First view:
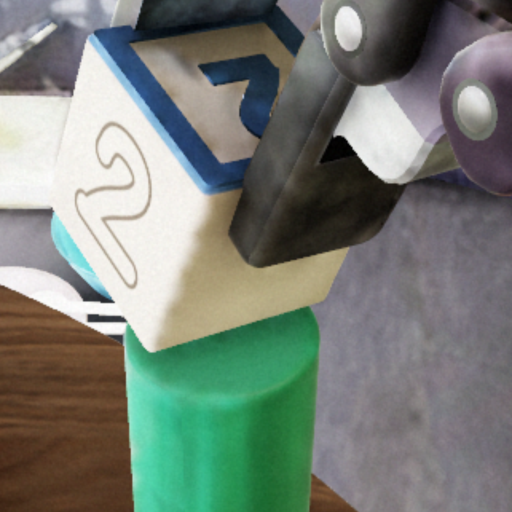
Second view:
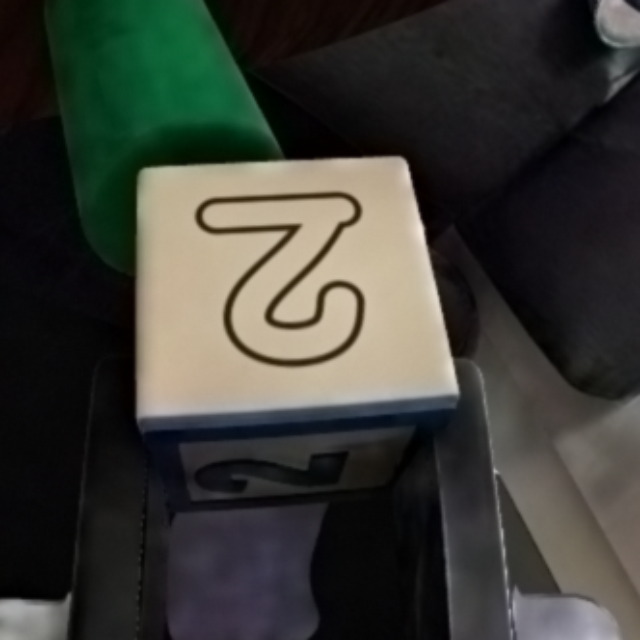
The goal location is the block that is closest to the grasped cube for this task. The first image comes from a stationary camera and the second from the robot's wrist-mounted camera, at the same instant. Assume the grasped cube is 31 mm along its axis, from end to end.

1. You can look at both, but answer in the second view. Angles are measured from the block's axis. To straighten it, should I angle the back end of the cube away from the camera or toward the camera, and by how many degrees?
Toward the camera, 8 degrees
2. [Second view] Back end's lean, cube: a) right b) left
b
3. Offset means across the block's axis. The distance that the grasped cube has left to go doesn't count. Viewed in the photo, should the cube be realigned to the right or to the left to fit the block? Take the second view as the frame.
Left
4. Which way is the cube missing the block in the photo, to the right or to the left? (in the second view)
It's missing it to the right.
